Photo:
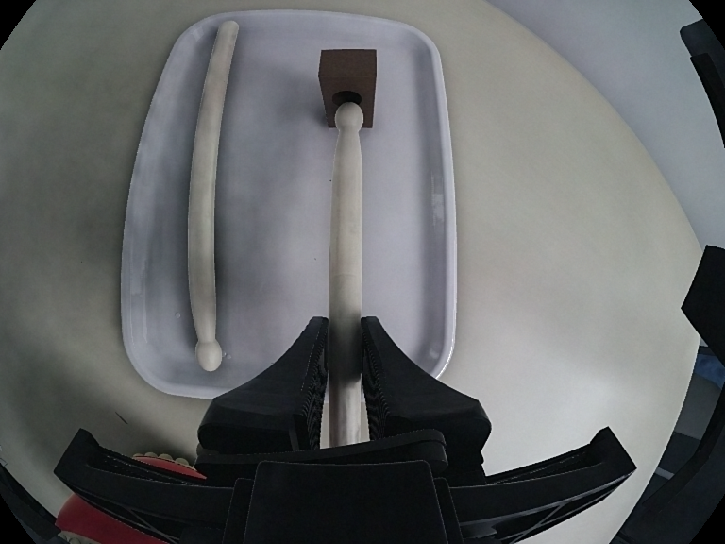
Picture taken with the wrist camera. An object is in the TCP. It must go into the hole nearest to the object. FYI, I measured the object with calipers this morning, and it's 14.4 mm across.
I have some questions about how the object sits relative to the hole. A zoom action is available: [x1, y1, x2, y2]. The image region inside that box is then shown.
[280, 60, 410, 190]
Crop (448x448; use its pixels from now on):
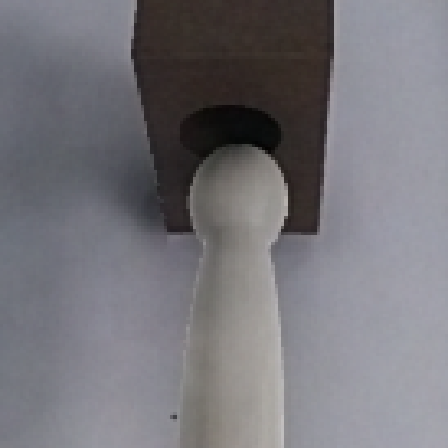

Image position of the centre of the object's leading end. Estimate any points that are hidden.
(240, 151)

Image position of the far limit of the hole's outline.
(229, 162)

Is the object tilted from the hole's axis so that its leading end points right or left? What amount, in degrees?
Left, 0.2°

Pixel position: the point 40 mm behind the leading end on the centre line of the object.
(232, 381)

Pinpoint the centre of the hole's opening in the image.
(230, 134)

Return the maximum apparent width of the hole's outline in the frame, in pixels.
104 px

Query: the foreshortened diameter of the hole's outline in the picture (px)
58 px

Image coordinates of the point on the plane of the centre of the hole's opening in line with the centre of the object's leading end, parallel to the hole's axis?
(240, 147)

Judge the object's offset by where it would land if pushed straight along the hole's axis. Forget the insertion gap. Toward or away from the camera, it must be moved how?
Toward the camera

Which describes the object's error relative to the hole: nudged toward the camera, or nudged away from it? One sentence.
It's nudged away from the camera.

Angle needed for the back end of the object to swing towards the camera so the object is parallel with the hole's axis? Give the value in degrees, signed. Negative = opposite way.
-3.5

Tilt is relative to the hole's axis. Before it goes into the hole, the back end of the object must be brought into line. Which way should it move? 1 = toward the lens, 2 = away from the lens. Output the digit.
2

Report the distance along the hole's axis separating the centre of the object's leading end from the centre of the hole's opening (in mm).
1 mm

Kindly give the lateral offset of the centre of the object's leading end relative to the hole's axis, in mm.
4 mm
